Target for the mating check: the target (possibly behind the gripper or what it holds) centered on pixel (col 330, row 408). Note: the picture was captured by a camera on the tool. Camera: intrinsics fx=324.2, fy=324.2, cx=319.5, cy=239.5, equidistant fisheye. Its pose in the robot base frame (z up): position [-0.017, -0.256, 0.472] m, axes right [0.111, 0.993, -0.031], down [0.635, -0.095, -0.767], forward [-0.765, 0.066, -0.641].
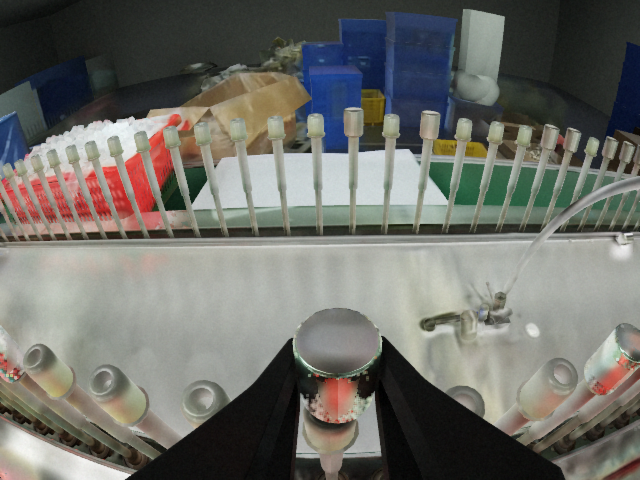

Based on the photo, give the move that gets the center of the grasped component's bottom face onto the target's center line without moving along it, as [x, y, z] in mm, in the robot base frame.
[4.3, -3.2, 0.0]
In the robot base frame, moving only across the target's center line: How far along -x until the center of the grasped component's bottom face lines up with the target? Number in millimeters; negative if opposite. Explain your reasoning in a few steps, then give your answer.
Move right ≈ -2.5 mm, along [0.14, 0.99, 0.00]
Move to the far side ≈ -4.7 mm, along [-0.99, 0.14, 0.00]
x: -2.5 × 0.14 + -4.7 × -0.99 = 4.3 mm
Answer: -4.3
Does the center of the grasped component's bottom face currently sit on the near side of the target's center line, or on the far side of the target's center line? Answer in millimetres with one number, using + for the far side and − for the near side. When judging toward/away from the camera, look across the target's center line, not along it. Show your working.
Leading end at (337, 391), target at (330, 408)
Gap along the axis ≈ 5.2 mm
Pushed straight on, it lands at (337, 396)
Its miss has a component of 11.4 px to the far side
Scale that way ≈ 2.44 px/mm
Offset = 11.4 / 2.44 = 4.7 mm
Answer: 4.7
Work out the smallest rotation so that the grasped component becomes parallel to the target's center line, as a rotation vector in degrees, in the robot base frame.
[0, 4, 0]
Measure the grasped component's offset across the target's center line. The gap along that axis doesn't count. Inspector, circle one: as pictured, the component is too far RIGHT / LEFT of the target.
Right
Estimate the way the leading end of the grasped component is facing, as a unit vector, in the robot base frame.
[0.08, 0.00, -1.00]
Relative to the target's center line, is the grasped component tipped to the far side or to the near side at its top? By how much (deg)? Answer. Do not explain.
4° to the far side
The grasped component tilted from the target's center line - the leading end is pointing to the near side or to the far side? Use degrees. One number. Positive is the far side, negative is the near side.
-4
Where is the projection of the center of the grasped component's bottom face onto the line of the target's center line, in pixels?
(329, 403)
